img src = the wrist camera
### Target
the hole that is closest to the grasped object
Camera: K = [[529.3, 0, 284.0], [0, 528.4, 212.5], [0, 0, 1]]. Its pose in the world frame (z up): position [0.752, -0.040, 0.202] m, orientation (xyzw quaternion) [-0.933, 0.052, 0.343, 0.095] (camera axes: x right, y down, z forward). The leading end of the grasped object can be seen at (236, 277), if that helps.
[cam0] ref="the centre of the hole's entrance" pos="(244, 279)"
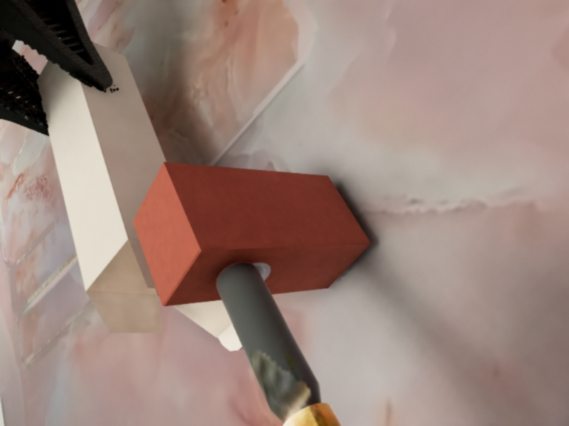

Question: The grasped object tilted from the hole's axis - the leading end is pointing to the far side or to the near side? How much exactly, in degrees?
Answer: far side, 12°
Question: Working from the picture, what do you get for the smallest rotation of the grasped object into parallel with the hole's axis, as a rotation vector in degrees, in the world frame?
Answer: [8, 5, -9]
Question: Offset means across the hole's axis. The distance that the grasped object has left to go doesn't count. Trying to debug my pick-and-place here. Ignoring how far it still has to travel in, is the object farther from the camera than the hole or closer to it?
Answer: Closer
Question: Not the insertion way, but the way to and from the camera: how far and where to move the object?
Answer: 10 mm farther from the camera
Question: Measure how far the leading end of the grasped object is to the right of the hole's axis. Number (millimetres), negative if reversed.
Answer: -2
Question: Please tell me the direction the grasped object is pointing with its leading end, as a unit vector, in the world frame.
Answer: [-0.63, 0.76, -0.15]
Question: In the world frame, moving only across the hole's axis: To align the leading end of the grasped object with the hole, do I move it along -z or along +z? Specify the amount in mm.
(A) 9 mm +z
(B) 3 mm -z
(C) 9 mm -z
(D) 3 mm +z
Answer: C
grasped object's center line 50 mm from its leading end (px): (293, 394)
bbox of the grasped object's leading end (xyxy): [215, 260, 256, 292]
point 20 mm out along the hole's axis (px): (265, 324)
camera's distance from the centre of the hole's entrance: 20.5 cm
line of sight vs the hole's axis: 64°
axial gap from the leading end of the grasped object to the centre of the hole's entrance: 3 mm
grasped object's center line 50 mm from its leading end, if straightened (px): (294, 406)
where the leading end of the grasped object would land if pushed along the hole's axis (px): (233, 271)
